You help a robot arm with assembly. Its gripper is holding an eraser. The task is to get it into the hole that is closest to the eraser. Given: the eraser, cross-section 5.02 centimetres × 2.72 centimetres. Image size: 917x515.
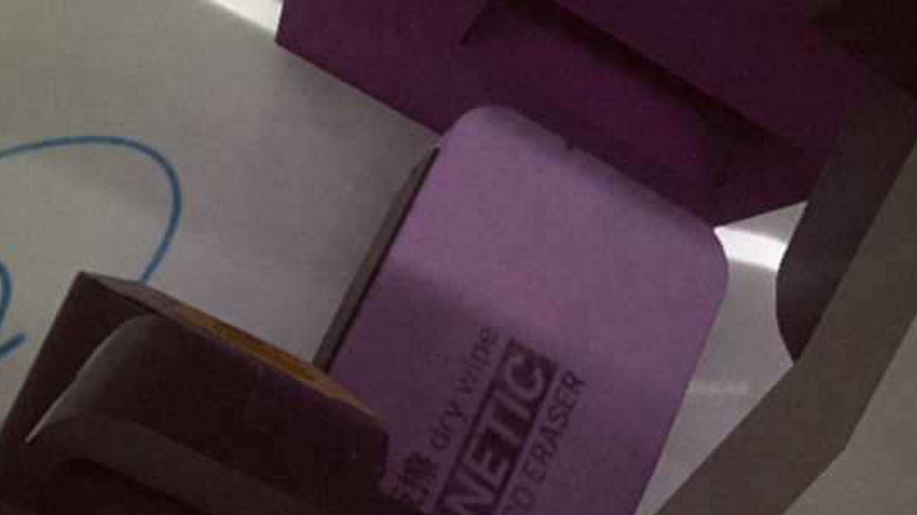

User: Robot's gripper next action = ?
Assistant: Swing the eraser's rear end 4° away from the viewer, pivoting on its leading end. Shift the eraser 10.4 mm toward the viewer. Then guide it straight in.
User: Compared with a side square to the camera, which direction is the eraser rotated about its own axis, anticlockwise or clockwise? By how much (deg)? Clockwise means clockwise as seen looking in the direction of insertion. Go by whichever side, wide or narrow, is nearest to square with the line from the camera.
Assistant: Clockwise, 16°
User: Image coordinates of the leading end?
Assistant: [580, 182]
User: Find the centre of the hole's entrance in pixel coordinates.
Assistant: [621, 95]
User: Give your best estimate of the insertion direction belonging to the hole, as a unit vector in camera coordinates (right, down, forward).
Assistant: [0.42, -0.89, 0.18]
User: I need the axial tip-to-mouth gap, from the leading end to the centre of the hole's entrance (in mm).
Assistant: 11.9 mm
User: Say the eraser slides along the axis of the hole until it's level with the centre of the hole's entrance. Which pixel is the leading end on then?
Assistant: [608, 120]
